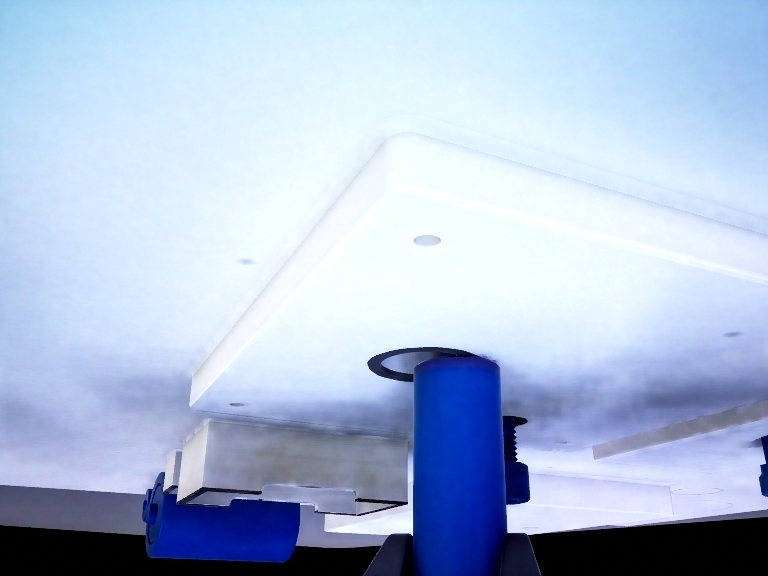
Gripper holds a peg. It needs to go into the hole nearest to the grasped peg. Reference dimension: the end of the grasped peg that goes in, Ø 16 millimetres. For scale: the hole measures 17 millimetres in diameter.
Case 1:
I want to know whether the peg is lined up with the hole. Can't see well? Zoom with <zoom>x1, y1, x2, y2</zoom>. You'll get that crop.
<zoom>290, 196, 670, 576</zoom>
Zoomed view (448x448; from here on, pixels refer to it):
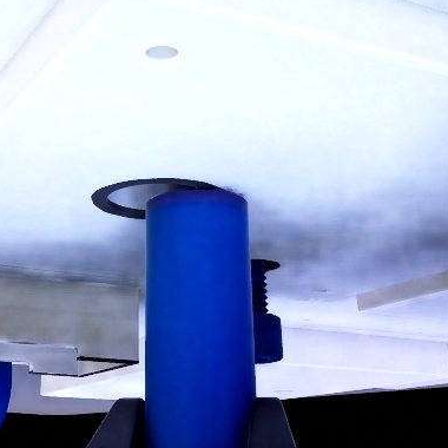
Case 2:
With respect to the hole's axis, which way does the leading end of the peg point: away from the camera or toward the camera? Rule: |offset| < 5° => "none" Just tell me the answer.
none
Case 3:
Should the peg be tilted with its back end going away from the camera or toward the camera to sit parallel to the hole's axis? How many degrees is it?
0°
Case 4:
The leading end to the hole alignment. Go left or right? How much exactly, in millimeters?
Left, 5.7 mm
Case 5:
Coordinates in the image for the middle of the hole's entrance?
[160, 200]
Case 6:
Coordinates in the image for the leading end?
[196, 202]
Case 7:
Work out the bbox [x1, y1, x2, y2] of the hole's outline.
[106, 183, 214, 215]
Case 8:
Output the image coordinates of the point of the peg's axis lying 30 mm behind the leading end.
[201, 402]
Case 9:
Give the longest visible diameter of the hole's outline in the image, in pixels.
108 px
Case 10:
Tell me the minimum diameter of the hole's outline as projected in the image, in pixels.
32 px
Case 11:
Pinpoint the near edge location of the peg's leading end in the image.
[197, 186]
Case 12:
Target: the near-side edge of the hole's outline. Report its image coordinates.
[158, 183]
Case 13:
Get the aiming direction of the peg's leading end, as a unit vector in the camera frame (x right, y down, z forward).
[0.01, -0.92, 0.40]
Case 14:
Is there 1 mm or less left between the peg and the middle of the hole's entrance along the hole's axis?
Yes
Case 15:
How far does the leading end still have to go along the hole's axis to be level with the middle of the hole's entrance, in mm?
0.4 mm
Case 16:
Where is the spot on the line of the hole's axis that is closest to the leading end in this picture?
[160, 202]
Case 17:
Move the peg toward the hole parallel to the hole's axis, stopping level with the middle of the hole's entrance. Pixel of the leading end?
[196, 200]
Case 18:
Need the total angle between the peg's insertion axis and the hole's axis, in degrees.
0°
